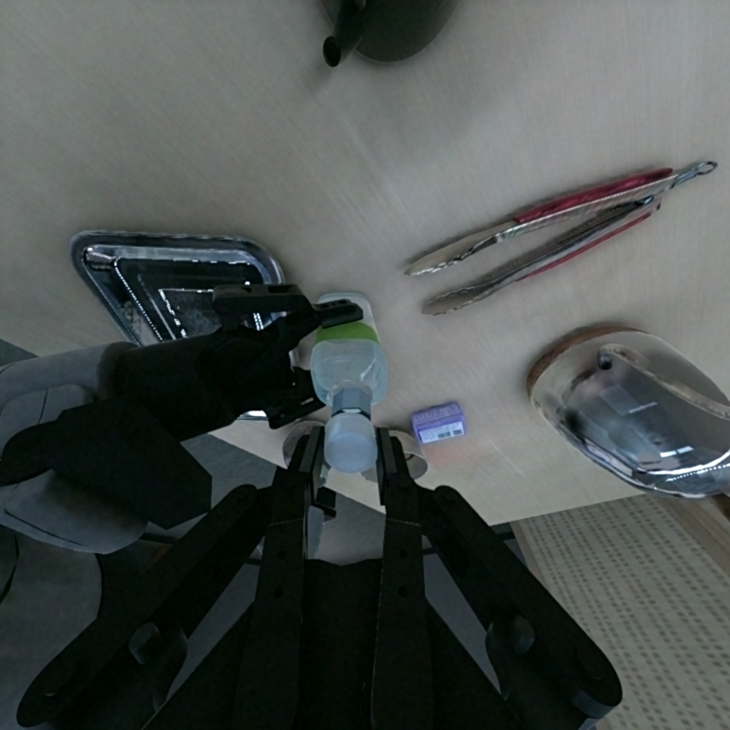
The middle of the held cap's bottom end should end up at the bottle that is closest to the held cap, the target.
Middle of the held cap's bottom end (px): (349, 431)
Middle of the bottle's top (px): (351, 420)
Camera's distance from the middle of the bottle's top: 15.6 cm
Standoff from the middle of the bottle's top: 6 mm
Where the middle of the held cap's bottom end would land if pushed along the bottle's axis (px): (349, 424)
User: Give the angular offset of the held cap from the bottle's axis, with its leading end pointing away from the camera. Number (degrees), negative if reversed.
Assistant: +15
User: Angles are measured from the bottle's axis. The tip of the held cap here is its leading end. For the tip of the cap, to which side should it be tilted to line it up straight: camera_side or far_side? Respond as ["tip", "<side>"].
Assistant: ["tip", "camera_side"]
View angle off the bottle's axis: 54°
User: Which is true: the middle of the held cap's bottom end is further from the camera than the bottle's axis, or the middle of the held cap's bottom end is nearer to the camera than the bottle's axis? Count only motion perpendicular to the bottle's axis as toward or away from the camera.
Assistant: Further
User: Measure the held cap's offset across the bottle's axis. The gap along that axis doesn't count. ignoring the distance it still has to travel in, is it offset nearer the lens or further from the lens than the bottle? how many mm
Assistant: further from the lens, 5 mm
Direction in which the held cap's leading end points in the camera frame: [-0.02, -0.43, 0.90]
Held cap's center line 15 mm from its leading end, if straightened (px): (348, 453)
